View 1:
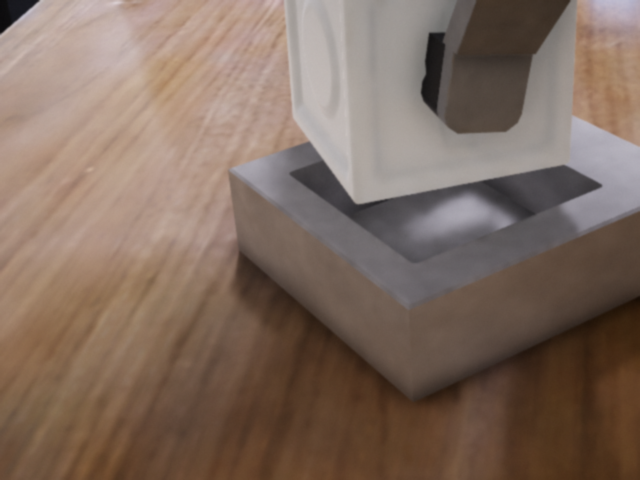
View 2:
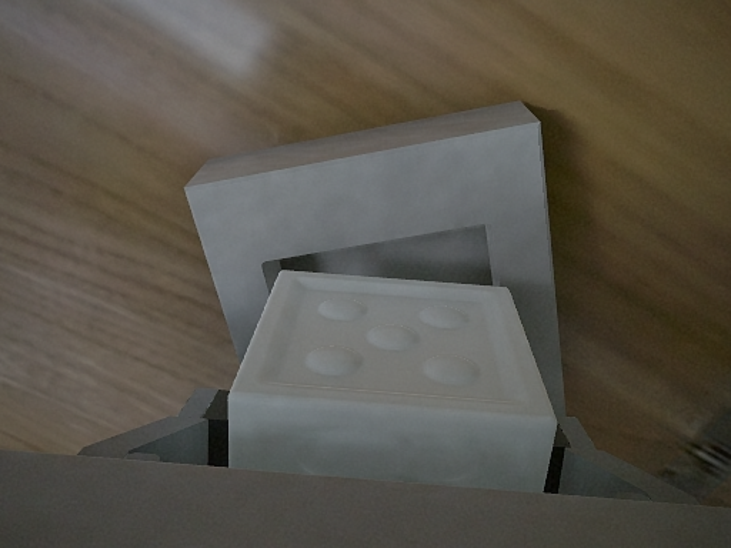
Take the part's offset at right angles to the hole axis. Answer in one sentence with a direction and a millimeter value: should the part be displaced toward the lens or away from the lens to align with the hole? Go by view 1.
It should be displaced 1 mm toward the lens.
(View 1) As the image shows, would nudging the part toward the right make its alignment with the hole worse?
No
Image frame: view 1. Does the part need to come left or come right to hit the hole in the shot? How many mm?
Right, 4 mm
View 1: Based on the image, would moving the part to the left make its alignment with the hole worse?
Yes
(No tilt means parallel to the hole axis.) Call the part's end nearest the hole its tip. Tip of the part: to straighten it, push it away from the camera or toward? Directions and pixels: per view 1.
Away
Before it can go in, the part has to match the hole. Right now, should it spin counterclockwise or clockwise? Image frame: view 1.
counterclockwise
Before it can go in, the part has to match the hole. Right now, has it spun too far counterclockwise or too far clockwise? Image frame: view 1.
clockwise
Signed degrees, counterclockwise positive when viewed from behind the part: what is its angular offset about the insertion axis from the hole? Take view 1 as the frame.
-15
